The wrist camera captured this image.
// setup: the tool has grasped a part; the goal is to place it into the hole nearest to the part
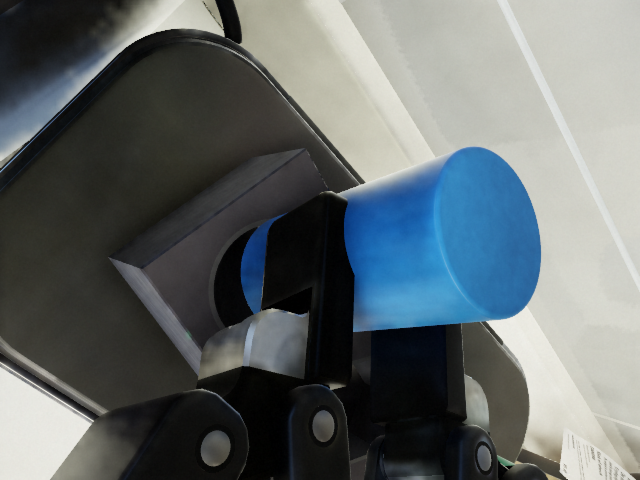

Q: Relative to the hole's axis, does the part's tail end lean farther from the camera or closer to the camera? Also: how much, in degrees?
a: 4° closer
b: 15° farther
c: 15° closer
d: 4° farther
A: d
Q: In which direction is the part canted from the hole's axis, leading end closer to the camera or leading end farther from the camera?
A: Closer
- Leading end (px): [292, 275]
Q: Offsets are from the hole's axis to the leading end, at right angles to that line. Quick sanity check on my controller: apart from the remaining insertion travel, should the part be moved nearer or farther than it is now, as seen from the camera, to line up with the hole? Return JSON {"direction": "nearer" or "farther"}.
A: {"direction": "nearer"}
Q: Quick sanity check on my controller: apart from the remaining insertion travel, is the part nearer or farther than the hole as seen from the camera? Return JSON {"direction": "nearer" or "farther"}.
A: {"direction": "farther"}
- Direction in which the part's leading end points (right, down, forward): [-0.63, 0.17, 0.76]
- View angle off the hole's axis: 28°
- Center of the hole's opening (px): [273, 285]
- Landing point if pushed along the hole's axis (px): [280, 272]
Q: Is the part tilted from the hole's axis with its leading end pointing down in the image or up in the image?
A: Down
